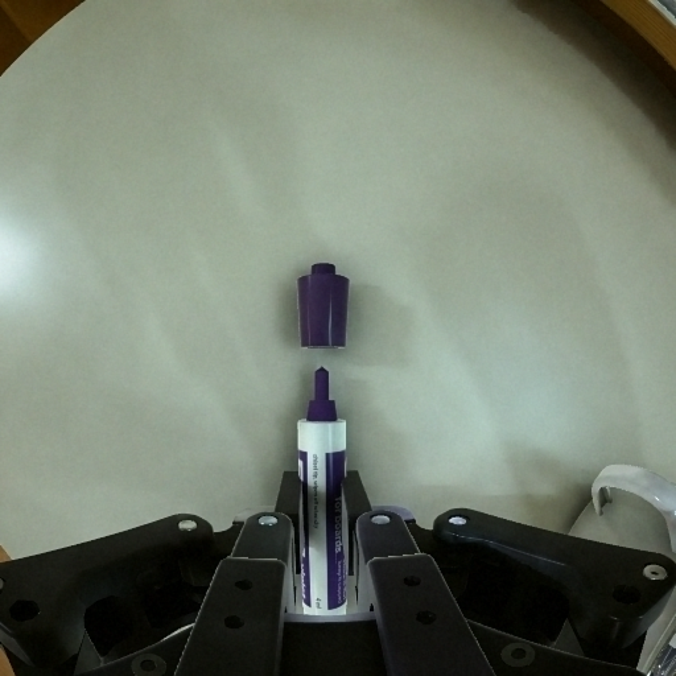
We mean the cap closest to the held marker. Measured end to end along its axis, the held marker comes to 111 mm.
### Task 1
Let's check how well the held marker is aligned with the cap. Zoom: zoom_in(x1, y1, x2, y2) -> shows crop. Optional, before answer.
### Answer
zoom_in(260, 320, 400, 460)
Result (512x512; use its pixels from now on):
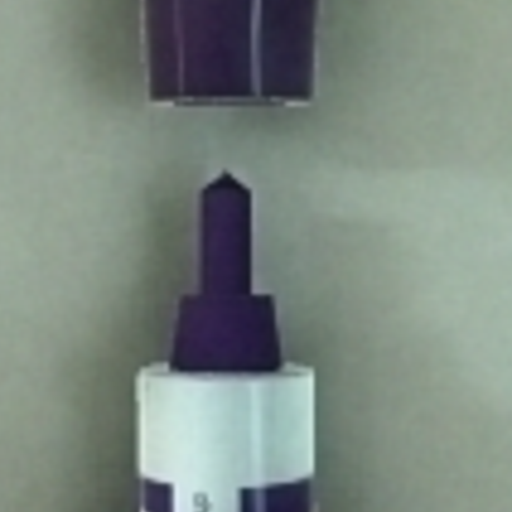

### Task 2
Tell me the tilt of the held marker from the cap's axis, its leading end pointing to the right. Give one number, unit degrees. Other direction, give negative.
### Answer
0

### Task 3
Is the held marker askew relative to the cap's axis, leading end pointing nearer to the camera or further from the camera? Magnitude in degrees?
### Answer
Further, 4°

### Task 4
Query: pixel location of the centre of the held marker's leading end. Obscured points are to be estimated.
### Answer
(225, 170)

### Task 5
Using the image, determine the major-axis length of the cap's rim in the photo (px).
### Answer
118 px

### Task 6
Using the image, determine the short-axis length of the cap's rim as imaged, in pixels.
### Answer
6 px

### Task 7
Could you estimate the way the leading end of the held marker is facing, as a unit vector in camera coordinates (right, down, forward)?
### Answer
[0.00, -0.99, 0.15]

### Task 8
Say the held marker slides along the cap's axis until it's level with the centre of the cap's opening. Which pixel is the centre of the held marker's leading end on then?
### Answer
(225, 103)
